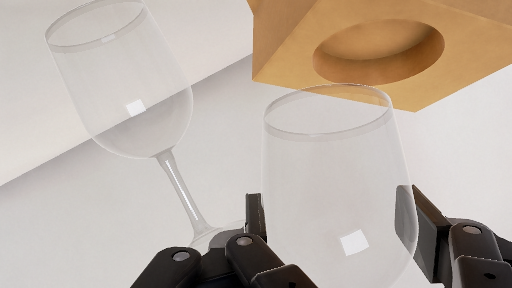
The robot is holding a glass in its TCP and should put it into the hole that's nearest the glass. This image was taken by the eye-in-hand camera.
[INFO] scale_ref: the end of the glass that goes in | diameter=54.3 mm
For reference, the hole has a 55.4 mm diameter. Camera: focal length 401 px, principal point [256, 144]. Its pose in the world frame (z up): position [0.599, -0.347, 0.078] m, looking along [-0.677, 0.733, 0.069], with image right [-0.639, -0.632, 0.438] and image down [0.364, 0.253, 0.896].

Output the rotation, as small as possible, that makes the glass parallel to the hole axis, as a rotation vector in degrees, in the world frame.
[-2, 2, 1]

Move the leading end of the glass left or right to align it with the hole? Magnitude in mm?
22 mm right

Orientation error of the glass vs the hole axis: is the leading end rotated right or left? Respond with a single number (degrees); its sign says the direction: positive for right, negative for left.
-3

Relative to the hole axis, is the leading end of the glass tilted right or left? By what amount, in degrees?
3 degrees left

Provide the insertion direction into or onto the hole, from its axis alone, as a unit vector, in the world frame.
[-0.57, -0.02, -0.82]

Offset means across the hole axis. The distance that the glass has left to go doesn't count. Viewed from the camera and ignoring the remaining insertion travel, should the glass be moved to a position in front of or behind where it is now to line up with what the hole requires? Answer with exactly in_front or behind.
behind

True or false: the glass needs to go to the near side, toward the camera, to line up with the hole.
False
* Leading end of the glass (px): [325, 112]
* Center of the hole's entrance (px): [375, 57]
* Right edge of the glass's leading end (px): [391, 103]
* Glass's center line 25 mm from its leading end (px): [331, 170]
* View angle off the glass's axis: 68 degrees
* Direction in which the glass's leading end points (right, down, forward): [-0.04, -0.95, 0.32]
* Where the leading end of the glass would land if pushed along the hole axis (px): [323, 54]
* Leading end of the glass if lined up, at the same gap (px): [380, 114]
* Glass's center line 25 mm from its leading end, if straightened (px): [327, 170]
